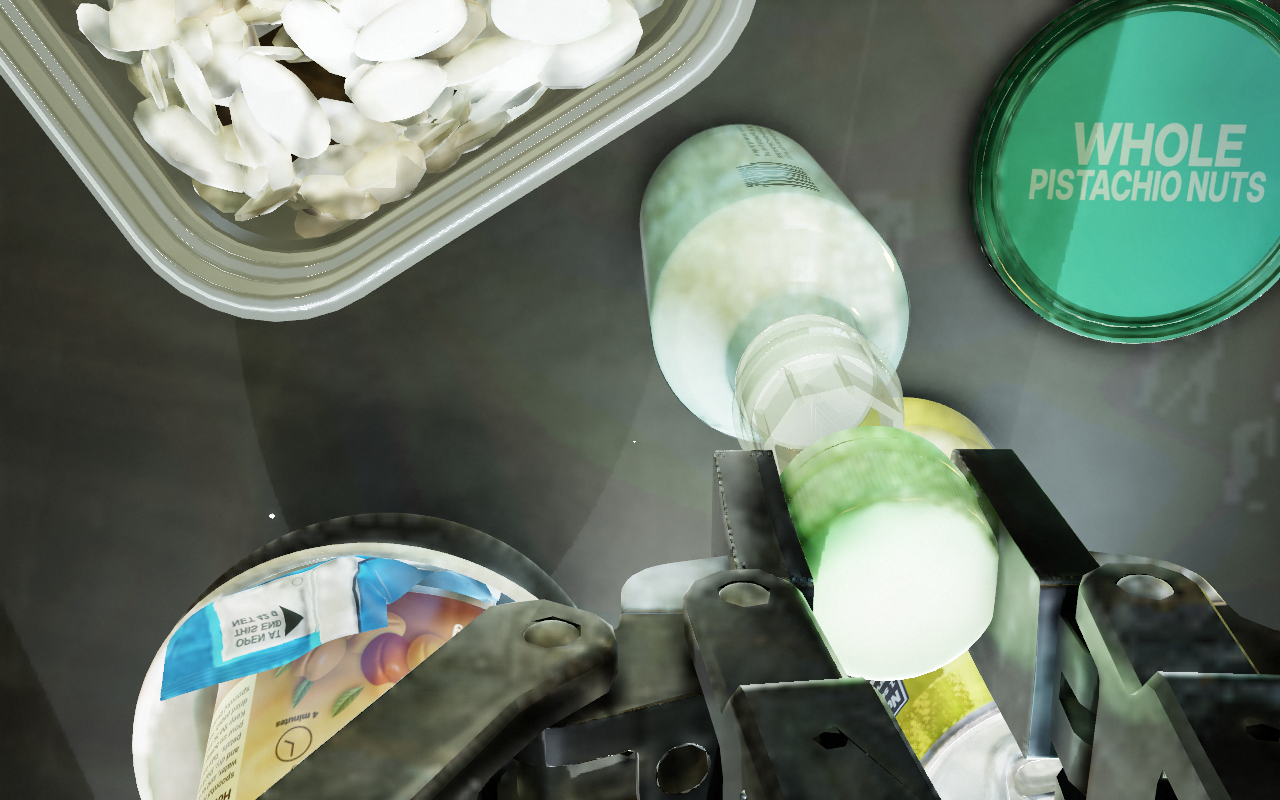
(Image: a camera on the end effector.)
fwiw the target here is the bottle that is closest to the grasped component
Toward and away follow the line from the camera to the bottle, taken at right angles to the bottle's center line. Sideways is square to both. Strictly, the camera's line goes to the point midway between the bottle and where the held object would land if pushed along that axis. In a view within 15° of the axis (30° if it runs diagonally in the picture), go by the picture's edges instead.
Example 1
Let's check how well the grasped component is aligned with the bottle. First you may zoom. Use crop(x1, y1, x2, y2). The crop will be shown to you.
crop(700, 240, 1050, 590)
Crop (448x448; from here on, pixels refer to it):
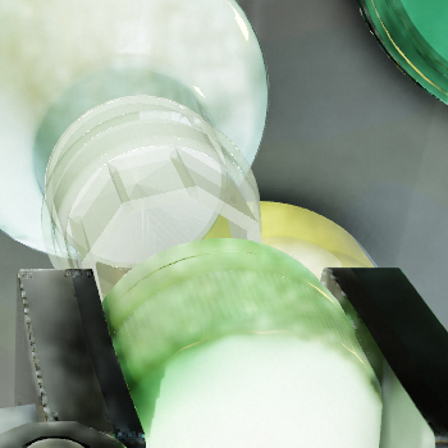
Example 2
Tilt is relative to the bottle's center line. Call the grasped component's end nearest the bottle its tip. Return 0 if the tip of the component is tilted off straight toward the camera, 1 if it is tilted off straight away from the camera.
0
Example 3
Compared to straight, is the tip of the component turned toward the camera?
Yes
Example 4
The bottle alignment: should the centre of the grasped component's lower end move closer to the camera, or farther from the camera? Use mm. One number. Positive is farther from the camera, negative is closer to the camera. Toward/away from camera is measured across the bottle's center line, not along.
0.1
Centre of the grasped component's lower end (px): (211, 353)
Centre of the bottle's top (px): (176, 276)
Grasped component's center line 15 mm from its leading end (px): (244, 435)
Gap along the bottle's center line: 20.7 mm
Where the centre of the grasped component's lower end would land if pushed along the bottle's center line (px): (177, 274)
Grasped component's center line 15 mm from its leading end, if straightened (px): (242, 424)
